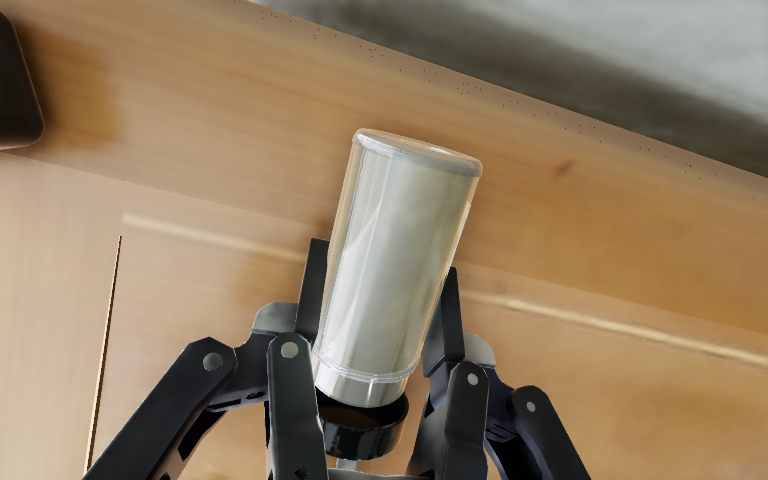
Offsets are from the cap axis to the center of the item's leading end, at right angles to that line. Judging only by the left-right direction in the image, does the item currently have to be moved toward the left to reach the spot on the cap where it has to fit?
No
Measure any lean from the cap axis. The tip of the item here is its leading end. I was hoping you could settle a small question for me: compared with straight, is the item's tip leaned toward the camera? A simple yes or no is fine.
No
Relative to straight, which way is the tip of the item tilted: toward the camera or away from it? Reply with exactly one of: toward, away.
away
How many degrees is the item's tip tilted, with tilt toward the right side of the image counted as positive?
-2°
